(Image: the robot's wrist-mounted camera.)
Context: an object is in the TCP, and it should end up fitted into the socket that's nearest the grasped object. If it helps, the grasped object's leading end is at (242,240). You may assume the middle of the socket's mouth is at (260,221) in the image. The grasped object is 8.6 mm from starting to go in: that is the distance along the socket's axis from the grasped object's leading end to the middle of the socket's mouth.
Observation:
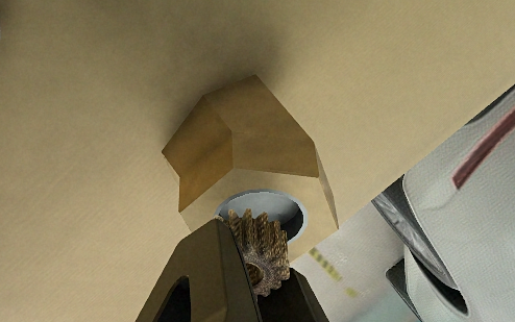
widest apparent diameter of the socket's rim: 87 px
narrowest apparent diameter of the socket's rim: 57 px
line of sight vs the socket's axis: 49°
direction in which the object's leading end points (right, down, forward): [0.00, -0.64, 0.76]

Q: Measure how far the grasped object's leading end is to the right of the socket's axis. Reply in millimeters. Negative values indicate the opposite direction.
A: -4.5

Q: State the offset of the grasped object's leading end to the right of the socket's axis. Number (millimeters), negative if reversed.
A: -4.5

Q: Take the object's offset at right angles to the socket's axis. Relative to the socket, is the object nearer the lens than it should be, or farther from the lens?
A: Nearer

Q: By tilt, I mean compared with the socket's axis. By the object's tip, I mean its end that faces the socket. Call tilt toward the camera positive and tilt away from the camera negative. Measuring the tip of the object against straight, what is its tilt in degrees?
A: -5°

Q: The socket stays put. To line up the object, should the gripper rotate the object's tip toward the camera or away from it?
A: Rotate the tip 5° toward the camera.
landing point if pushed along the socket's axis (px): (241,213)
